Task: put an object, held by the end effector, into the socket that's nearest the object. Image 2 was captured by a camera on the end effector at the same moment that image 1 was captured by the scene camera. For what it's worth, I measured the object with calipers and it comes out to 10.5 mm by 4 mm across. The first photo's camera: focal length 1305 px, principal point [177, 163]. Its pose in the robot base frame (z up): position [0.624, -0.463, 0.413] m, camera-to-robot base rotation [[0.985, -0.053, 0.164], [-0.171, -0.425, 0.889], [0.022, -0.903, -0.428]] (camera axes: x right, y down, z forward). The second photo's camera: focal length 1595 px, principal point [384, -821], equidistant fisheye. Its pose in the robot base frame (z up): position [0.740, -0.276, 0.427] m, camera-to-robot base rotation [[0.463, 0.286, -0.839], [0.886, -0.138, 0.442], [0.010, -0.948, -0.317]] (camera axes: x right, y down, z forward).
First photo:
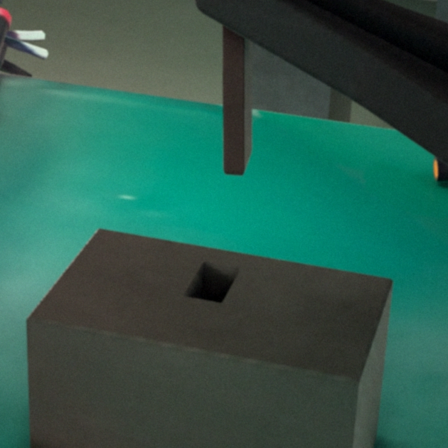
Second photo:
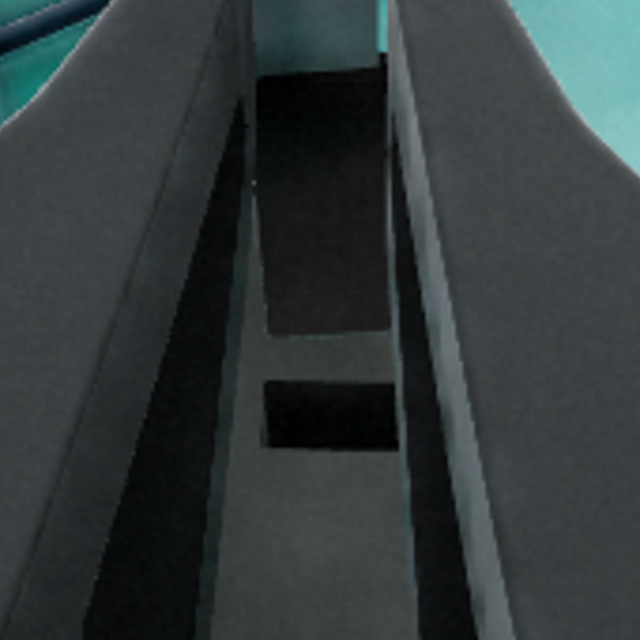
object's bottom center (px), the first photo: [237, 166]
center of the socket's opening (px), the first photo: [212, 281]
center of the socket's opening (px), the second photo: [338, 415]
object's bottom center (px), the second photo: [331, 322]
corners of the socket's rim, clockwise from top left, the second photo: [262, 379], [415, 382], [416, 450], [259, 448]
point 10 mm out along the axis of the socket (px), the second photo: [337, 369]
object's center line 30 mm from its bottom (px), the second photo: [324, 96]
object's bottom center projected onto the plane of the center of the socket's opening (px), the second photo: [335, 451]
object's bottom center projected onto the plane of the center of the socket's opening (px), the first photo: [232, 285]
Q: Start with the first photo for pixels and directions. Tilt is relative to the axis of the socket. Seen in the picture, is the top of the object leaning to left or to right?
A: left
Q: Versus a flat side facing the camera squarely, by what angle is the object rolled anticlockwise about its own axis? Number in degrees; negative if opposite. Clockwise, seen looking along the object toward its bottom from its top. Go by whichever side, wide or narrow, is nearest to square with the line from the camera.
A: -9
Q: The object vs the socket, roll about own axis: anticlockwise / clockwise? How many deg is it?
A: anticlockwise, 6°
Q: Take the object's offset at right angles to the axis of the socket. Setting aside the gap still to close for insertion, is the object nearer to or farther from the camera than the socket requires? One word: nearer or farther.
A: nearer
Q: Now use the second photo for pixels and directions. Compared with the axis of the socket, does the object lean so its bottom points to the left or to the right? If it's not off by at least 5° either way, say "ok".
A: ok
